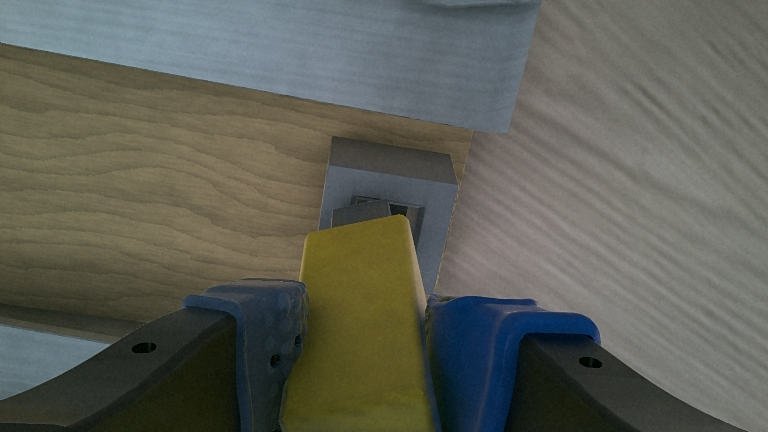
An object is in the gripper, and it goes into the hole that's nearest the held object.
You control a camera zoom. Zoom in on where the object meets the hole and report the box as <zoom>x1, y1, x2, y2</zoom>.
<zoom>220, 110, 460, 350</zoom>
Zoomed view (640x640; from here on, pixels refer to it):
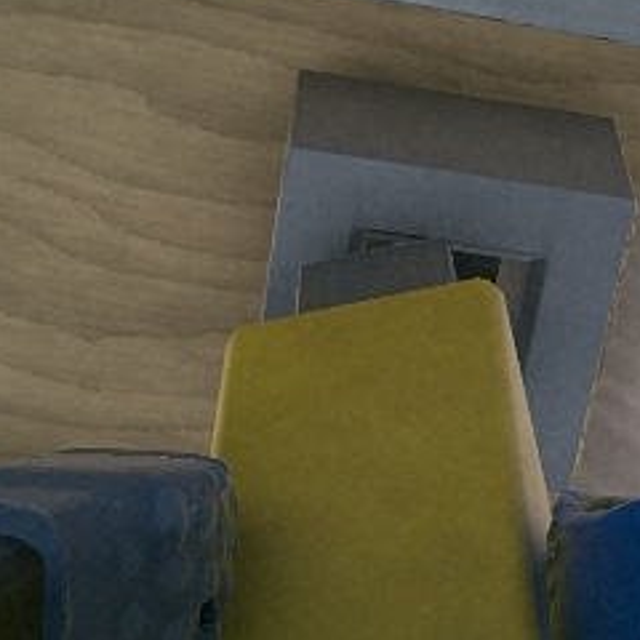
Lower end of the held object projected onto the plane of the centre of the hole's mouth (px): (388, 298)
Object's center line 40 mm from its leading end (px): (391, 580)

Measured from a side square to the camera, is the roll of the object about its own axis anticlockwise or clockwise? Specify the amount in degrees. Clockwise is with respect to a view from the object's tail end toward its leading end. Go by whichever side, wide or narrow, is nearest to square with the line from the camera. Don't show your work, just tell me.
Anticlockwise, 12°

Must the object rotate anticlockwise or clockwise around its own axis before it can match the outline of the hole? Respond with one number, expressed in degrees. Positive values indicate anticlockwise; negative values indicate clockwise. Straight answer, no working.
-22
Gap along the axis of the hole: 0.6 mm
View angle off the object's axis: 26°
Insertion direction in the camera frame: [-0.02, -0.43, 0.90]
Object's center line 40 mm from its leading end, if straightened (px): (388, 579)
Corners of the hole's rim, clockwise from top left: (357, 232), (542, 260), (507, 421), (329, 396)

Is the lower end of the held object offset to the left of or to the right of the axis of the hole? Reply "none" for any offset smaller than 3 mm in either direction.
Left
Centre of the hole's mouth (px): (434, 329)
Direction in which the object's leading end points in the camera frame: [-0.03, -0.43, 0.90]
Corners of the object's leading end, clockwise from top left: (308, 255), (440, 229), (467, 346), (338, 372)

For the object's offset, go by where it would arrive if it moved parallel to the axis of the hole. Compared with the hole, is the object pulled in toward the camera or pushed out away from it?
Pulled in

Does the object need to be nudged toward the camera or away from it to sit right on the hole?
Away from it
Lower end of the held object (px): (388, 301)
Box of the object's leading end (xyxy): [308, 229, 467, 372]
